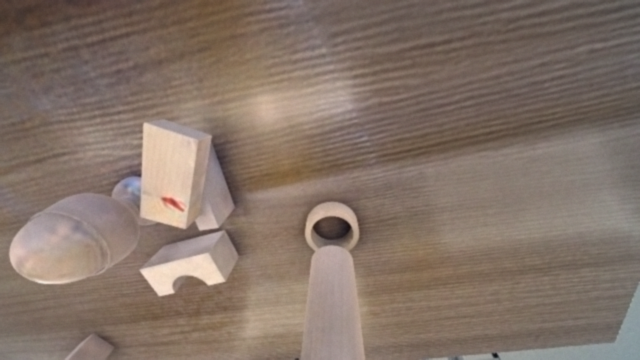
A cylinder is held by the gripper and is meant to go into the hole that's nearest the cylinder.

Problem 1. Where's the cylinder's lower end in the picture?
(332, 262)
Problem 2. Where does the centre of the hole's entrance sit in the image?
(331, 234)
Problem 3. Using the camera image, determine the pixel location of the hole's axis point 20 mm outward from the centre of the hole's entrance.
(332, 252)
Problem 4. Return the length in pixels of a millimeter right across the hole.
1.3
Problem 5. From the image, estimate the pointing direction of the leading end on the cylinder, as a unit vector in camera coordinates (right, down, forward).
[0.05, -0.40, 0.92]
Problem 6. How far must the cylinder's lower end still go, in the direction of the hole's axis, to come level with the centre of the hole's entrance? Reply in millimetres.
14.7 mm
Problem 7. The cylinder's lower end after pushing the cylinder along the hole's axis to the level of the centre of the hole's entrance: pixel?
(331, 248)
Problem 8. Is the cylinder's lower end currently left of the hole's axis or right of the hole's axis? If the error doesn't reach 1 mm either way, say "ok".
ok
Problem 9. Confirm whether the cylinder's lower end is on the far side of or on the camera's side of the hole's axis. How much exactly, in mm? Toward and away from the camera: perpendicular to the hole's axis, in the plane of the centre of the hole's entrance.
Far side, 13.5 mm
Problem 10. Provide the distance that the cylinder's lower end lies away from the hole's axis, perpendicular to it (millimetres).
13.5 mm
